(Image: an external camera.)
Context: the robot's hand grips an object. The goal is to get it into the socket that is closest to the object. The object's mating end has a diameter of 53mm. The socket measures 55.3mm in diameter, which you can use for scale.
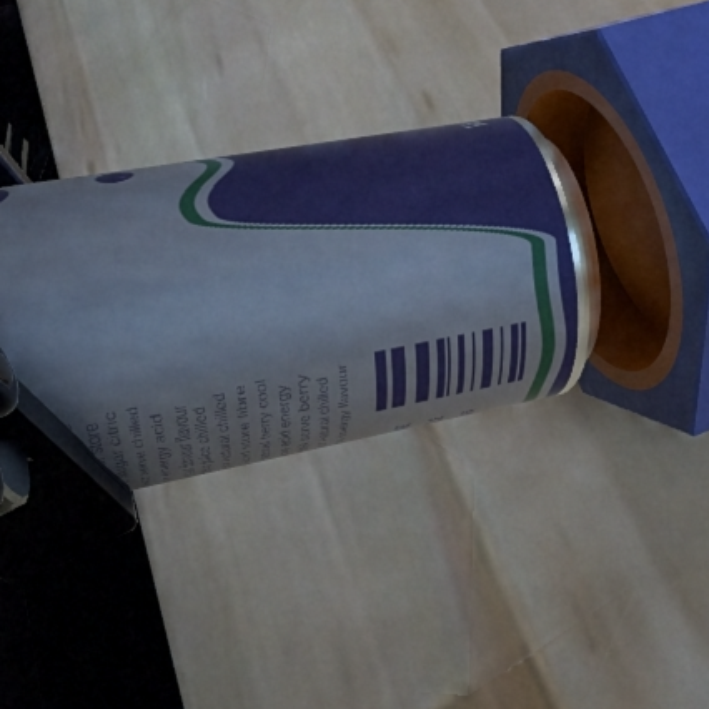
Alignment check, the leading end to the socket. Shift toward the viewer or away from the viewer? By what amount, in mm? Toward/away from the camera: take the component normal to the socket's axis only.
3.3 mm toward

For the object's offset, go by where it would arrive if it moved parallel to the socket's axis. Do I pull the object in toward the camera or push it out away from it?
Pull it in toward the camera, 3.3 mm.

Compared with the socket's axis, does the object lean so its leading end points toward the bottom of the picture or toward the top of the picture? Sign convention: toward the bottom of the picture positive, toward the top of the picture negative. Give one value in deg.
7.6

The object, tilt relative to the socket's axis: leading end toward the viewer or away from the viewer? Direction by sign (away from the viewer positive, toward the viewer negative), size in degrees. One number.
-3.3

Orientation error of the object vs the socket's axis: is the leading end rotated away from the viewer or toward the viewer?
toward
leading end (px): [554, 251]
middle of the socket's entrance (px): [588, 232]
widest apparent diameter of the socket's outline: 294 px
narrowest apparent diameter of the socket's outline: 125 px
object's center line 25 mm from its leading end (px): [428, 273]
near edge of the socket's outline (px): [654, 210]
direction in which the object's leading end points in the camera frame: [0.93, -0.16, 0.33]
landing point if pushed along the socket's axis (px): [584, 241]
